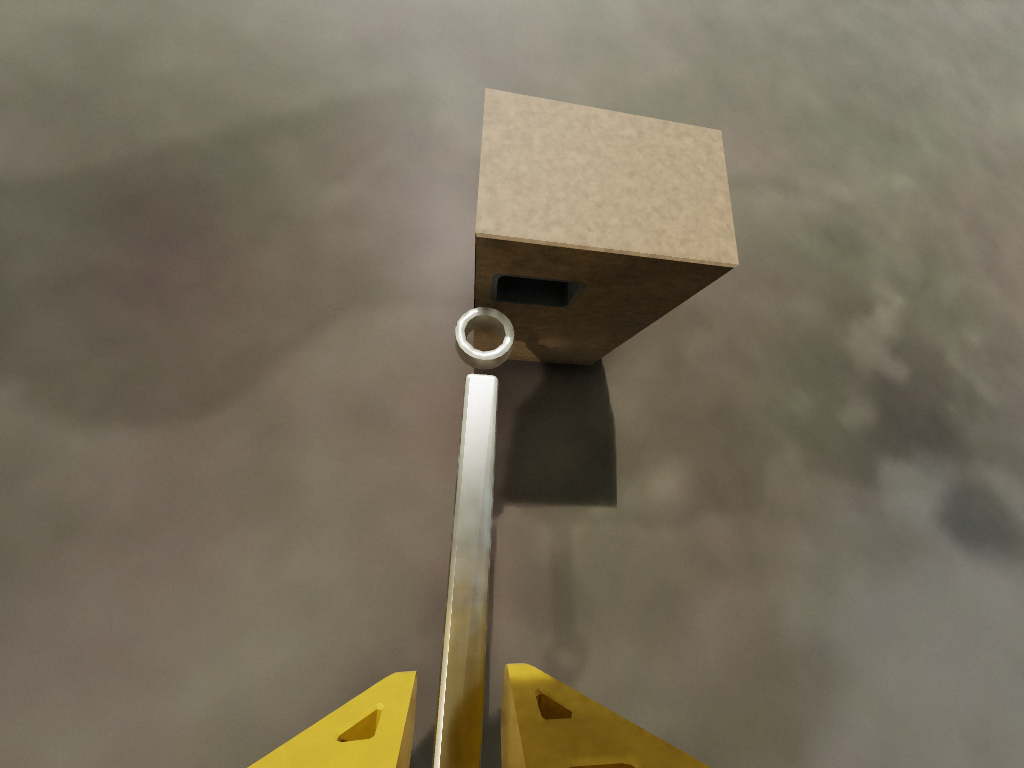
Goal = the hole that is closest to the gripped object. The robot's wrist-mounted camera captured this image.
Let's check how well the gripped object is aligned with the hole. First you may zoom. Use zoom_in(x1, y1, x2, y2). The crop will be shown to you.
zoom_in(320, 190, 660, 530)
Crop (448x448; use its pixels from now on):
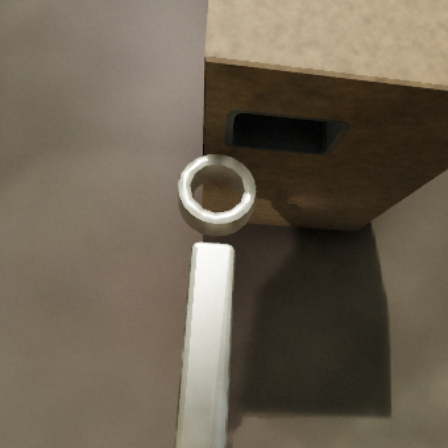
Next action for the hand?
Swing the gripped object's back end 6.5° away from the camera, pivoting on its leading end. Move the gripped object 12.7 mm right. Then slide it straight in.
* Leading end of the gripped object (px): (218, 161)
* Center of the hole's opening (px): (284, 135)
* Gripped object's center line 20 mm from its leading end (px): (212, 257)
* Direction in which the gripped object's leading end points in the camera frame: [0.03, -0.95, 0.32]
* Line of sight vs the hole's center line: 61.1°
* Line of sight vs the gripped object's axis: 58.6°
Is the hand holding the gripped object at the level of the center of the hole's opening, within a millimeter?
No
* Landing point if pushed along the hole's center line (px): (220, 136)
